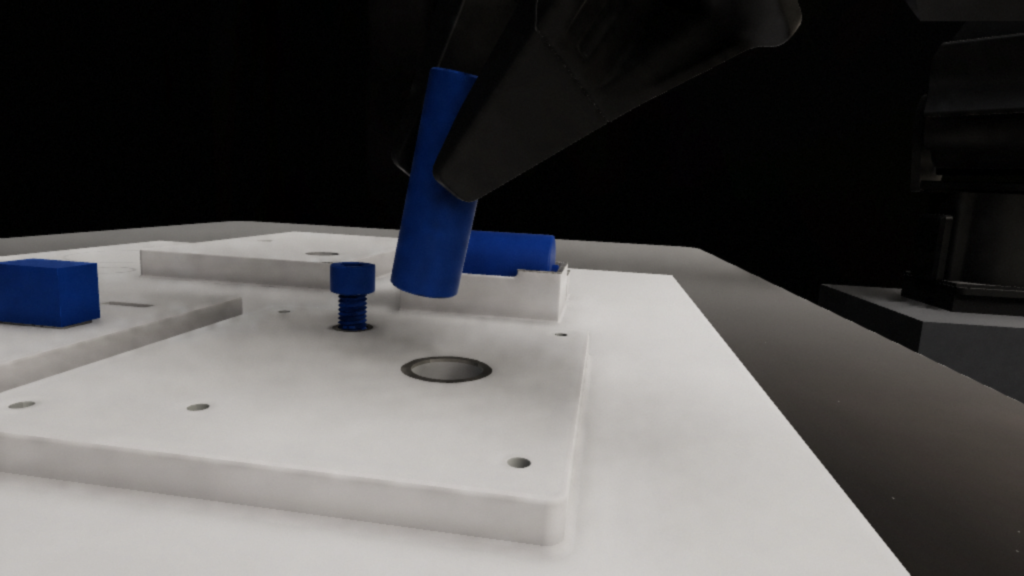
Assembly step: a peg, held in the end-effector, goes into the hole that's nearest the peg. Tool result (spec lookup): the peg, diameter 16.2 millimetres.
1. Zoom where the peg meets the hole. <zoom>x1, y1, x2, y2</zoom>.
<zoom>70, 0, 590, 520</zoom>
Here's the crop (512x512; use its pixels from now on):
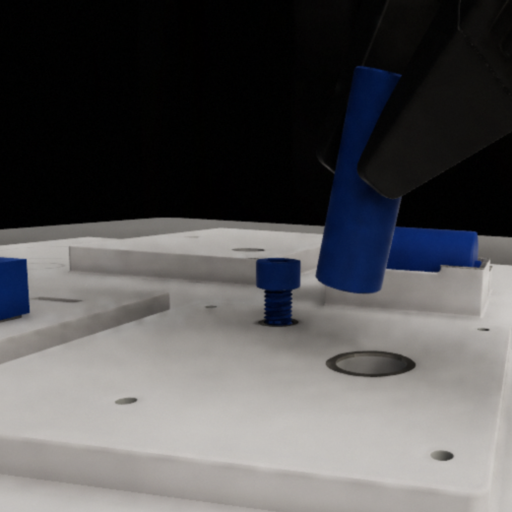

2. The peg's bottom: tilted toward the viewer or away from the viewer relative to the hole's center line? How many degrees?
away, 6°

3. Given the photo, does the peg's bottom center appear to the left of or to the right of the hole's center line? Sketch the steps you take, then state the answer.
Bottom at [348, 283], hole at [371, 362]
Gap along the axis ≈ 18.6 mm
Pushed straight in, it lands at [346, 357]
Its miss has a component of 25.1 px to the left
Scale that way ≈ 4.13 px/mm
Offset = 25.1 / 4.13 = 6.1 mm
So: left

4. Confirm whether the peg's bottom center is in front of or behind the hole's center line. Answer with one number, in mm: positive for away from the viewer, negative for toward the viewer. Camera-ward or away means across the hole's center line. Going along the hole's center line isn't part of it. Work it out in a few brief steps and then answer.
Bottom at [348, 283], hole at [371, 362]
Gap along the axis ≈ 18.6 mm
Pushed straight in, it lands at [346, 357]
Its miss has a component of 4.9 px away from the viewer
Scale that way ≈ 1.19 px/mm
Offset = 4.9 / 1.19 = 4.1 mm
So: 4.1

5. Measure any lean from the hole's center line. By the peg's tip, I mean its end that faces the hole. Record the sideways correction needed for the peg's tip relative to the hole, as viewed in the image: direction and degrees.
Right, 10°

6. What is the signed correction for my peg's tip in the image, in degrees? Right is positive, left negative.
10°
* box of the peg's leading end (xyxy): [315, 272, 381, 294]
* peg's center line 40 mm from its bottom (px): [382, 116]
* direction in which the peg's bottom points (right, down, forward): [-0.23, 0.95, 0.23]
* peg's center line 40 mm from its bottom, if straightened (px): [352, 112]
